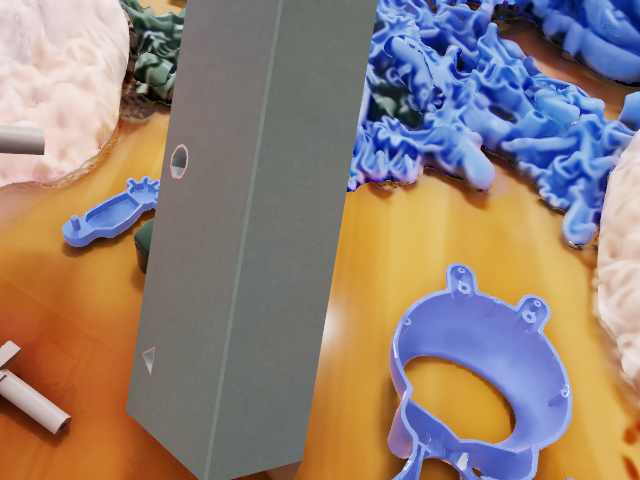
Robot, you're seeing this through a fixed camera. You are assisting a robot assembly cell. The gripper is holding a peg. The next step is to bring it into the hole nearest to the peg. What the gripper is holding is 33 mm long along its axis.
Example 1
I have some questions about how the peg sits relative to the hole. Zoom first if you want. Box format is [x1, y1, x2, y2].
[0, 30, 270, 300]
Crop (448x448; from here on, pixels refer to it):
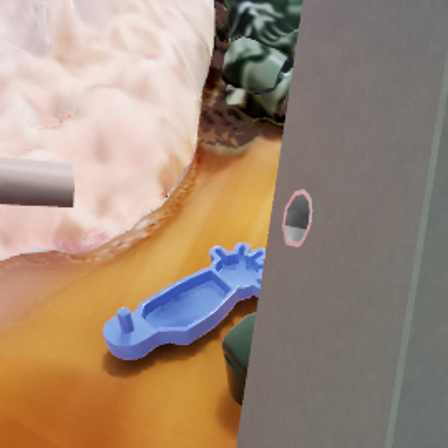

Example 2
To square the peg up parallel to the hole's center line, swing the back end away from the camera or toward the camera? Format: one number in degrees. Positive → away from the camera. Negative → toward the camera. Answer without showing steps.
-9

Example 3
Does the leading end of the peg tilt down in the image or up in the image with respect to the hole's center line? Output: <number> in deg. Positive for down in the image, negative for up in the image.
-8
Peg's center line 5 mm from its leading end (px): (29,184)
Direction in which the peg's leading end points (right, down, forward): [0.84, -0.02, 0.54]
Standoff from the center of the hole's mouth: 32.5 mm
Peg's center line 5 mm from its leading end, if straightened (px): (31,179)
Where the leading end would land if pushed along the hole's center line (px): (289,230)
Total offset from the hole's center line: 2.7 mm
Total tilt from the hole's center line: 12°
